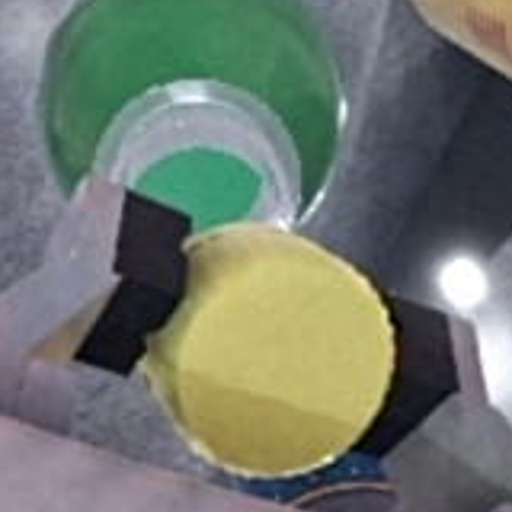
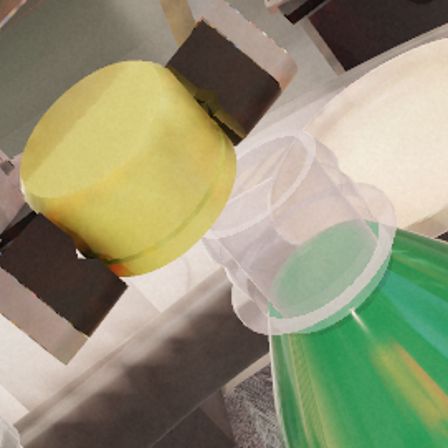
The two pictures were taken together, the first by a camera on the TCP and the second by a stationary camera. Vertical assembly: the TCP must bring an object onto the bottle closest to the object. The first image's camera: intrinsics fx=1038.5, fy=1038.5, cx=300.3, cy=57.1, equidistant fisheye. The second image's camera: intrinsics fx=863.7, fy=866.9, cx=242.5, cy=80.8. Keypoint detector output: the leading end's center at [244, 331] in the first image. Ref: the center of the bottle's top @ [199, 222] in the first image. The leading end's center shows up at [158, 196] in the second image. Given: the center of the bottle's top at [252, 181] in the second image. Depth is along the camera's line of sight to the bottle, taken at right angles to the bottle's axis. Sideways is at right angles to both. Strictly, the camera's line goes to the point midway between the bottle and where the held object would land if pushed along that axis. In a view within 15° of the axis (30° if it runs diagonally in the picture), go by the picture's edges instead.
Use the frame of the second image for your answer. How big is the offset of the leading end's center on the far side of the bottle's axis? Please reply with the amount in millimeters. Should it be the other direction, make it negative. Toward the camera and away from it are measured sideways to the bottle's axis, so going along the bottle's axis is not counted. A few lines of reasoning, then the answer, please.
The second image: leading end at [158, 196], bottle at [252, 181]
The first image: leading end at [244, 331], bottle at [199, 222]
Let g be the gap along the axis, d the offset away from the second image's camera, and s the offset to the right in the second image
s ≈ -13.6 mm
In the second image it looks 8.3 mm out along the axis: 0.9 g + 0.43 d + 0.02 s = 8.3
In the first image it looks 4.8 mm across the axis (right is positive): -0.7 d - 0.71 s = 4.8
Solving: g = 6.2 mm, d = 6.9 mm
Answer: 6.9

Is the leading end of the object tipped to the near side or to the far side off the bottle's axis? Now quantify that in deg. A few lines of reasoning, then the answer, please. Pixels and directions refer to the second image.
Leading end at [158, 196]
10 mm back along its center line: [123, 161]
If it were straight, that would be at [121, 153]
The difference has a component of 5.2 px to the near side
At about 2.0 px/mm, that's 5.2 / 2.0 = 2.6 mm
Its tail end leans asin(2.6 / 10) = 15° that way, so its leading end points to the far side
Answer: Far side, 15°

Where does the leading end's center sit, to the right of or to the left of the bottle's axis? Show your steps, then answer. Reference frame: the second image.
Leading end at [158, 196], bottle at [252, 181]
Gap along the axis ≈ 6.2 mm
Pushed straight on, it lands at [180, 221]
Its miss has a component of 81.1 px left
Scale that way ≈ 5.95 px/mm
Offset = 81.1 / 5.95 = 13.6 mm
Answer: Left
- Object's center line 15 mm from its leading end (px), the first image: [275, 361]
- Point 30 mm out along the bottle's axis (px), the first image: [208, 311]
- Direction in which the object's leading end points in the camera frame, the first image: [-0.31, 0.00, 0.95]
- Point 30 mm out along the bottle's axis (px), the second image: [141, 44]
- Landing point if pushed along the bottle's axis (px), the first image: [241, 313]

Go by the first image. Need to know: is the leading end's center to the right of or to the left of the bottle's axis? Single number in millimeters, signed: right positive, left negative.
4.1

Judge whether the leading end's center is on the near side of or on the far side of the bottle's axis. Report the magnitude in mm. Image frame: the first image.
Far side, 14.8 mm
